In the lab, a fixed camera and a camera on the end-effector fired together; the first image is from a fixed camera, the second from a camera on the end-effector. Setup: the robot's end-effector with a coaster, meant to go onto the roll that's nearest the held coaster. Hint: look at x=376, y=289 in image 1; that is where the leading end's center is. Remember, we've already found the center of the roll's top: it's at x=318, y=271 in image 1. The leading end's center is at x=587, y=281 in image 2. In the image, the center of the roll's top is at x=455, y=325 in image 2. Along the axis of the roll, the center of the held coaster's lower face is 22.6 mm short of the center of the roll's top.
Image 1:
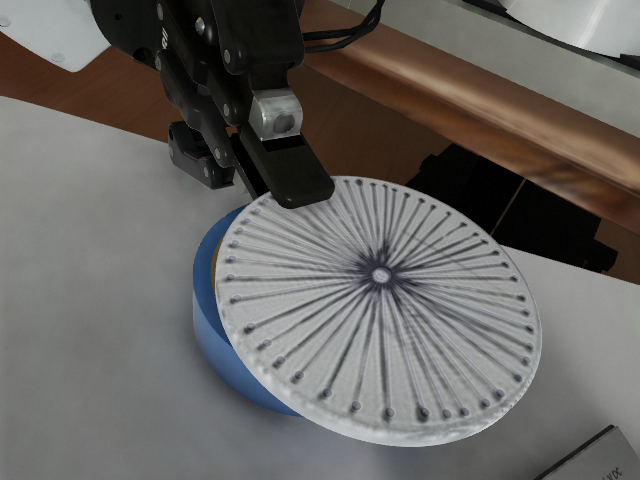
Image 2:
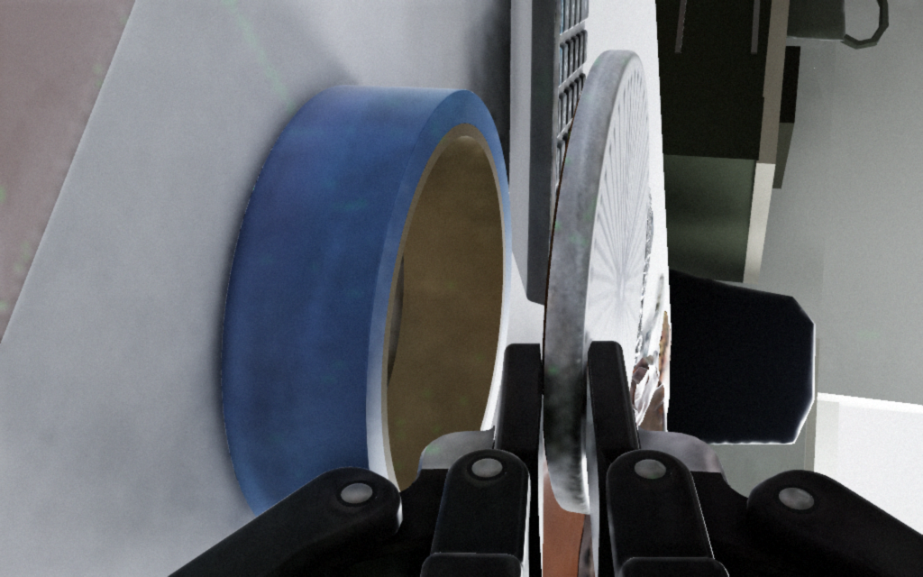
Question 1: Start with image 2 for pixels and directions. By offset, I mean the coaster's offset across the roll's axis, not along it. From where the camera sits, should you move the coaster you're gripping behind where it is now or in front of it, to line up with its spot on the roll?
In front
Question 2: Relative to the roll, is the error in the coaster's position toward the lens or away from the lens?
Away from the lens
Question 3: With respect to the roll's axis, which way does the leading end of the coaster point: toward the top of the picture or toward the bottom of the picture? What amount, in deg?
0°
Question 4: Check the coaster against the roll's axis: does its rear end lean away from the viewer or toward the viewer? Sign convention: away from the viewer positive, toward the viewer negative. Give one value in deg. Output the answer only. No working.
0
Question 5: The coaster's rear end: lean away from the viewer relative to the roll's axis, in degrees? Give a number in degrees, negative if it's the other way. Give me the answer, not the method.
0
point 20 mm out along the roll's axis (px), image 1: x=328, y=235
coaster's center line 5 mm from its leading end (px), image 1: x=380, y=279
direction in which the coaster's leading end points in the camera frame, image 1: [-0.19, 0.71, 0.68]
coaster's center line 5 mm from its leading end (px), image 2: x=609, y=283
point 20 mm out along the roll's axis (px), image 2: x=550, y=336
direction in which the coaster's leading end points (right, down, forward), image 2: [-0.95, -0.09, 0.29]
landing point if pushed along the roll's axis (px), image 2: x=493, y=272
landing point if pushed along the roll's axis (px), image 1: x=359, y=328
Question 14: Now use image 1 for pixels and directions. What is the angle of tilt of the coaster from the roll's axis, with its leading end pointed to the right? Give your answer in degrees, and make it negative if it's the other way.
0
